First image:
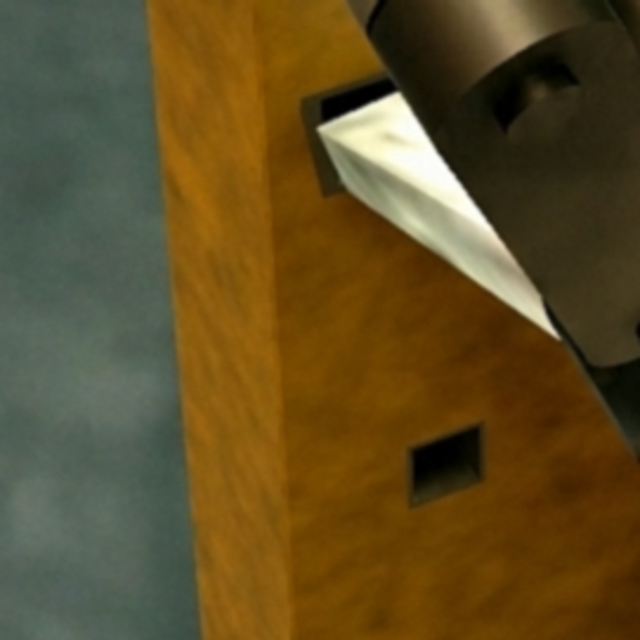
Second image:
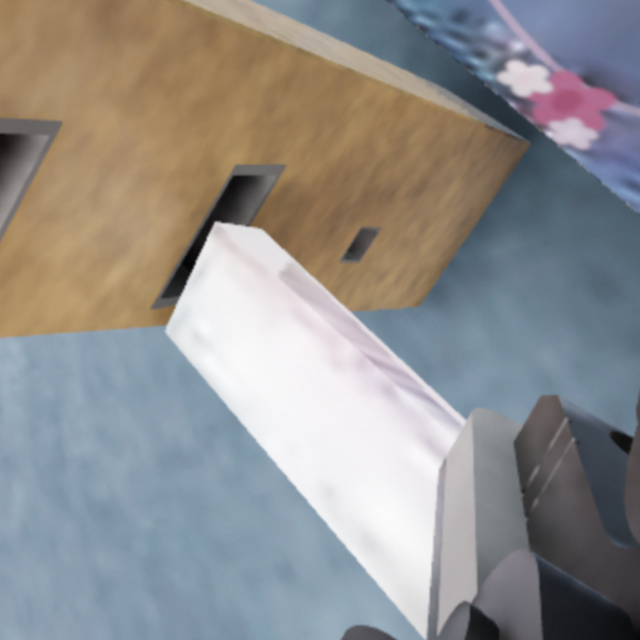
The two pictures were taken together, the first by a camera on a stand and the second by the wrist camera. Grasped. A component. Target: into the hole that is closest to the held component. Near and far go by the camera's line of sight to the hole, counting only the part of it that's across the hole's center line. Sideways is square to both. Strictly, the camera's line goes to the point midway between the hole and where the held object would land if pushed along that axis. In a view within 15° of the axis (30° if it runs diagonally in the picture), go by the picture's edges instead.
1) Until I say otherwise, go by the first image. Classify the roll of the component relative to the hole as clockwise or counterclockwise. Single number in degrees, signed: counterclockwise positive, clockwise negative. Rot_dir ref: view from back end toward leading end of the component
1.4
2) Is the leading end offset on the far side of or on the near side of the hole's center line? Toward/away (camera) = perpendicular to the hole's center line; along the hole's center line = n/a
near side
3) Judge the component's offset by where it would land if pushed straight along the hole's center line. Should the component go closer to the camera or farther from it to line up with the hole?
Farther
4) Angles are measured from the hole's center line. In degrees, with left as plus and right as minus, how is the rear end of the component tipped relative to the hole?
-12.1°
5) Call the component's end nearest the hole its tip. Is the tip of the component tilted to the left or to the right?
The tip is tilted to the left.
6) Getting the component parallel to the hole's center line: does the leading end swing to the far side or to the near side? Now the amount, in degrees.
near side, 10.5 degrees
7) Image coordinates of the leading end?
(411, 120)
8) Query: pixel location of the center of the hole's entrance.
(439, 106)
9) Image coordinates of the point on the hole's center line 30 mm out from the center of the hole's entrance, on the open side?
(587, 290)
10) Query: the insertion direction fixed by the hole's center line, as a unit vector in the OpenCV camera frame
[-0.44, -0.64, 0.63]
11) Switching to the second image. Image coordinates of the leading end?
(207, 277)
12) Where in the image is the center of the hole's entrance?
(219, 236)
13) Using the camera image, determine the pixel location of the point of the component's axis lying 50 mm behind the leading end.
(428, 512)
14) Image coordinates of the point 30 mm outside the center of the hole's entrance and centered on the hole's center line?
(353, 363)
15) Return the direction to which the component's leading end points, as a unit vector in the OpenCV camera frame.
[-0.50, -0.39, 0.77]
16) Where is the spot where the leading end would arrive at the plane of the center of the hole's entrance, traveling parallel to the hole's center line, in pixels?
(191, 261)
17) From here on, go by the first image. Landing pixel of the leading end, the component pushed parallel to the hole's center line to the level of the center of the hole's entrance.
(392, 96)
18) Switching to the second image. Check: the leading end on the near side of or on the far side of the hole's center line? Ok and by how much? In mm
near side, 0.8 mm
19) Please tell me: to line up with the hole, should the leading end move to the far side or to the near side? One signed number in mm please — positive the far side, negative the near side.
0.8
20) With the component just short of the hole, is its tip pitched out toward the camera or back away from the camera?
Back away from the camera
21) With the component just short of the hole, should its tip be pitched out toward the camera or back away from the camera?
Out toward the camera
